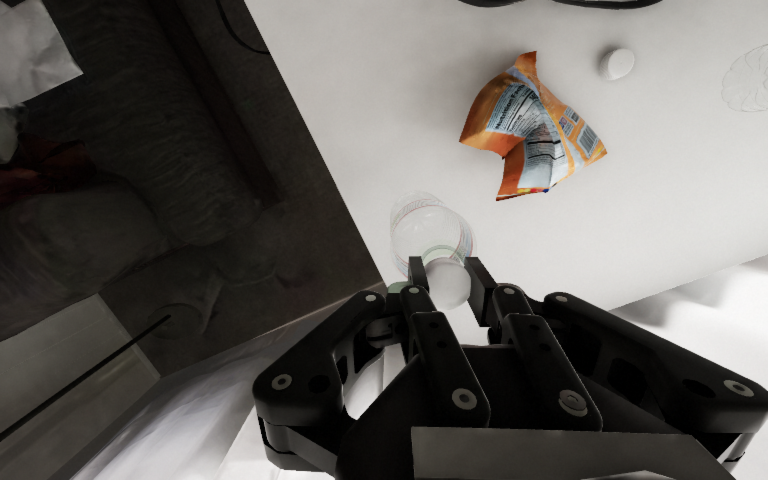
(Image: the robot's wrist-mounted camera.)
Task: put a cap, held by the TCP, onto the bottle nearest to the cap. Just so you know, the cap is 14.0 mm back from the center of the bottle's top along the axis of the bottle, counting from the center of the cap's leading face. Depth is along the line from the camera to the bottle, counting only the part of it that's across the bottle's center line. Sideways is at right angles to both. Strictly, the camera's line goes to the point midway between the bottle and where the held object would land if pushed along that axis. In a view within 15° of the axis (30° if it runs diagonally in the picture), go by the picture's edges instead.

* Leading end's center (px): (443,280)
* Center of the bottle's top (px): (441,267)
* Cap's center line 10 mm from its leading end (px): (446,286)
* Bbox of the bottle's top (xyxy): [418, 245, 464, 288]
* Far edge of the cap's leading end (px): (452,301)
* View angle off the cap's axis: 21°
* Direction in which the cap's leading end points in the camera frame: [0.01, -0.18, 0.98]
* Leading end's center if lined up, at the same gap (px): (445,276)
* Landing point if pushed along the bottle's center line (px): (439,271)
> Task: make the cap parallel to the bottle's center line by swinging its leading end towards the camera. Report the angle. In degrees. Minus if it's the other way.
+4
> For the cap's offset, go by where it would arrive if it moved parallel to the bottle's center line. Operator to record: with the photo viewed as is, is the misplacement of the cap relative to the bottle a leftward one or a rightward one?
Leftward
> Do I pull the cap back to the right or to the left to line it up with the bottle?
right
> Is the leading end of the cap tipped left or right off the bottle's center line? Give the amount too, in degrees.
Left, 3°
